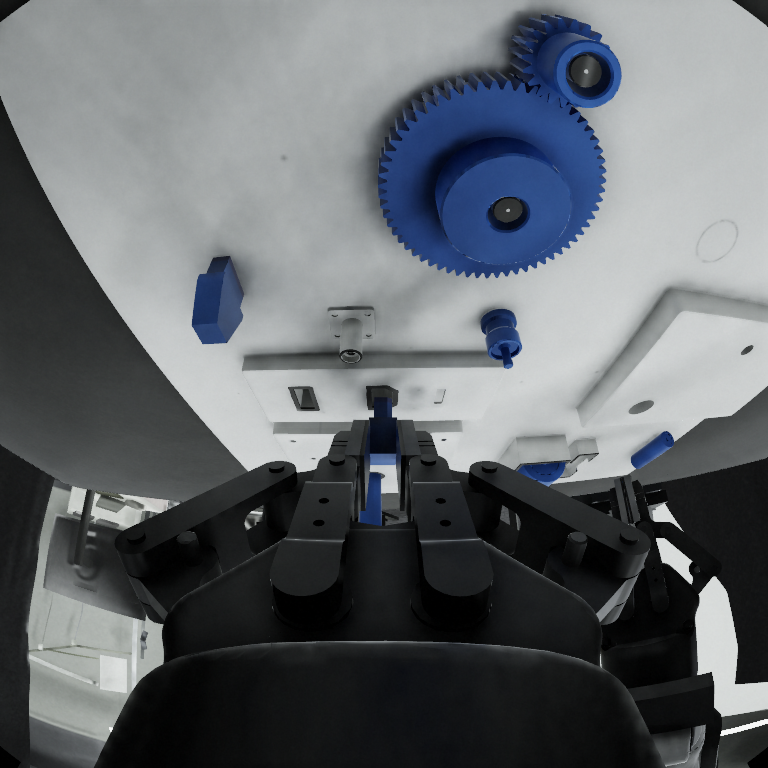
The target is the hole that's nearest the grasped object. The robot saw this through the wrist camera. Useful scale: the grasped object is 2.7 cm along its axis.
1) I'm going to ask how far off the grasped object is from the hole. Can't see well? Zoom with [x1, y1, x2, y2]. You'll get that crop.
[310, 360, 440, 490]
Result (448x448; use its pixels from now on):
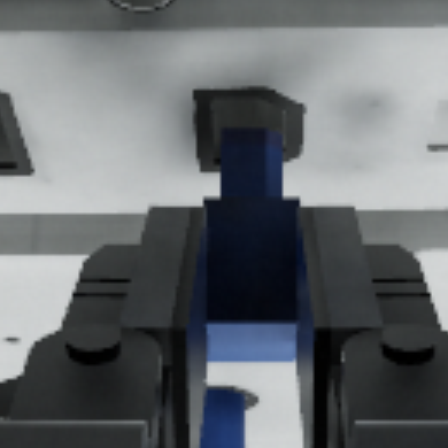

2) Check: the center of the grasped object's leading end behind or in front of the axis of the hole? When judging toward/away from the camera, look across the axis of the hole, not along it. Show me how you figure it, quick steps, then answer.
Leading end at x=251, y=152, hole at x=249, y=132
Gap along the axis ≈ 4.0 mm
Pushed straight in, it lands at x=250, y=126
Its miss has a component of 6.0 px toward the viewer
Scale that way ≈ 3.62 px/mm
Offset = 6.0 / 3.62 = 1.7 mm
So: In front

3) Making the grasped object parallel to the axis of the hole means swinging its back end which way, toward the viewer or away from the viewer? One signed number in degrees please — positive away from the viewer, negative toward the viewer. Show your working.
If it were straight, the grasped object would be seen about 61° from end-on
It's seen about 68° from end-on
Its back end leans 68 - 61 = 7° away from the viewer, so its leading end points toward the viewer
So: -7

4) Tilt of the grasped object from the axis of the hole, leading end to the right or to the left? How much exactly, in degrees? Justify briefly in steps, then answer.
Leading end at x=251, y=152
20 mm back along its center line: x=251, y=295
If it were straight, that would be at x=253, y=289
The difference has a component of 2.2 px to the left
At about 7.77 px/mm, that's 2.2 / 7.77 = 0.3 mm
Its back end leans asin(0.3 / 20) = 1° that way, so its leading end points to the right
So: 1° right
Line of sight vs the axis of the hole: 60°
